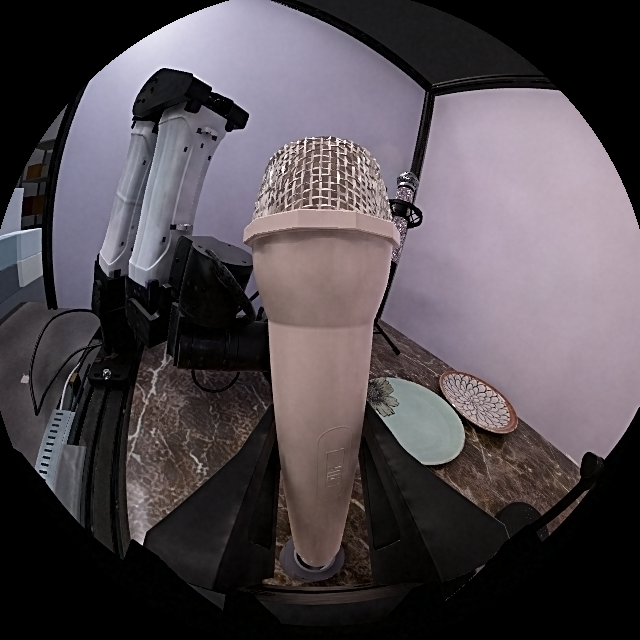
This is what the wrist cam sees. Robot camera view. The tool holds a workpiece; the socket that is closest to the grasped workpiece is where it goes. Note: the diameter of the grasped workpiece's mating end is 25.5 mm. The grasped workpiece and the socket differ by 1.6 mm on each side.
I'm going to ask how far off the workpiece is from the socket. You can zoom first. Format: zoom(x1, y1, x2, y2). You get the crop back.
zoom(280, 490, 390, 600)
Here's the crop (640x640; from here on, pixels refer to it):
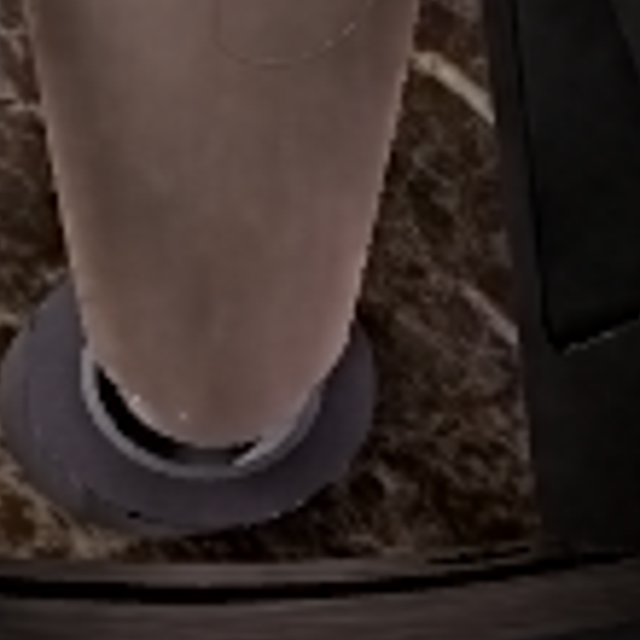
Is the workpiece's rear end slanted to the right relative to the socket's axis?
no
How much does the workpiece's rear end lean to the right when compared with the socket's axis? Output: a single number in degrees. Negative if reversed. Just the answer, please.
-12
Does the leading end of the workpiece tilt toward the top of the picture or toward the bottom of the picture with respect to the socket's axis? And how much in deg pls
12° down
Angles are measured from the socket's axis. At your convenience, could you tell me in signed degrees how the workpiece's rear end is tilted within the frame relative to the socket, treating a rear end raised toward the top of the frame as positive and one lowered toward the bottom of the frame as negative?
+12°
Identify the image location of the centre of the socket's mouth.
[204, 376]
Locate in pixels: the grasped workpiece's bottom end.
[215, 370]
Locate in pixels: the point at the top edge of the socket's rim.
[205, 286]
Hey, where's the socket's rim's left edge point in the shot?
[95, 368]
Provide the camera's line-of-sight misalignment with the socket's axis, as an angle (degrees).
16
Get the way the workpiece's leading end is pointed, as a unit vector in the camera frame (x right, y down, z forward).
[-0.01, 0.99, 0.16]
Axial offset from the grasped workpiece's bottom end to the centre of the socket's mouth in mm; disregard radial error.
Unclear from this far: roughly 0 to 21 mm. A closer look would help.
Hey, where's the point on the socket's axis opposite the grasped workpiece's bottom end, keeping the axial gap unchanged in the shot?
[215, 369]
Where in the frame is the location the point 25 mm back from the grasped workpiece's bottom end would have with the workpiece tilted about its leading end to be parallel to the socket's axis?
[265, 339]
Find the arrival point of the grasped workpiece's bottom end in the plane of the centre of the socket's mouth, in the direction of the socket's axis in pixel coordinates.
[204, 377]
